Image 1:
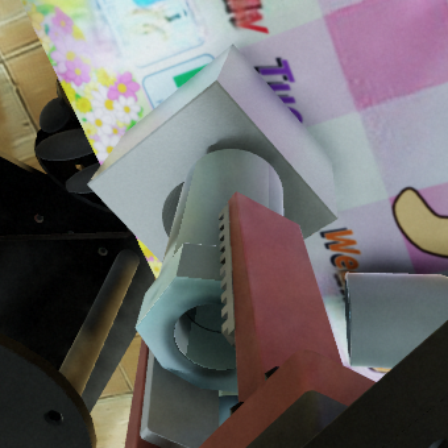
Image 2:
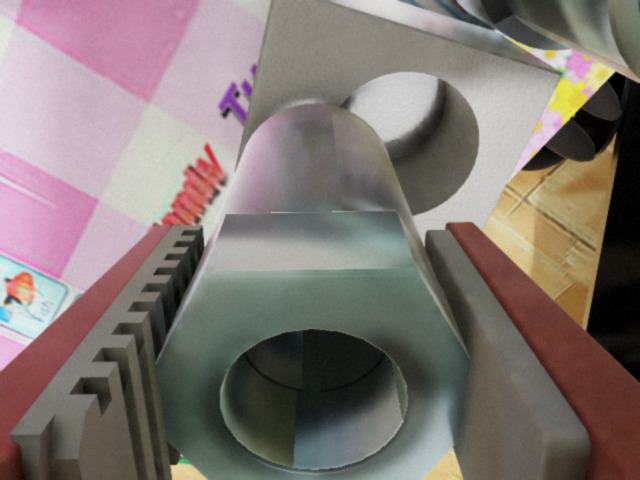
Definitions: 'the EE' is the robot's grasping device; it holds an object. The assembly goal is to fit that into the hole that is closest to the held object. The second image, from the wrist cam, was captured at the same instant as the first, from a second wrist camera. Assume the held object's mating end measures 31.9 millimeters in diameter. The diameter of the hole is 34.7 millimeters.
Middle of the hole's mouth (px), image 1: (210, 220)
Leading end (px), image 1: (232, 193)
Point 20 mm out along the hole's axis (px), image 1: (201, 252)
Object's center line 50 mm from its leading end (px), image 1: (220, 296)
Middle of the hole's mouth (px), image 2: (401, 150)
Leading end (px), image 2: (315, 179)
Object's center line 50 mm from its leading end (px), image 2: (314, 322)
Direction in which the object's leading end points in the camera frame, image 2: [-0.01, -0.46, 0.89]
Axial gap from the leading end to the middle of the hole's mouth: 11.4 mm
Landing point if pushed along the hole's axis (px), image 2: (316, 159)
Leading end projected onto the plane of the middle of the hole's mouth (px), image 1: (235, 178)
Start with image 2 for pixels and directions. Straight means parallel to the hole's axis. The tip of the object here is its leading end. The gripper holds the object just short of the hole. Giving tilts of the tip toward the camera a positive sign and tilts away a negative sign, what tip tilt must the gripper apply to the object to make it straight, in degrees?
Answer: +4°
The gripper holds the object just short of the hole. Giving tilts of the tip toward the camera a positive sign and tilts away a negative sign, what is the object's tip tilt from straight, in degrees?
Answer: -4°
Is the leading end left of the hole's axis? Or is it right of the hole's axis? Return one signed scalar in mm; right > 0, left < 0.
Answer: -19.5
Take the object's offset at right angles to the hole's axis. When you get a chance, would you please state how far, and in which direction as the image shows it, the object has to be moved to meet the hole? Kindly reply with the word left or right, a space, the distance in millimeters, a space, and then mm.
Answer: right 19.5 mm
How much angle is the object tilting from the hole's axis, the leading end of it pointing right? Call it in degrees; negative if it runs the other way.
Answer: -1
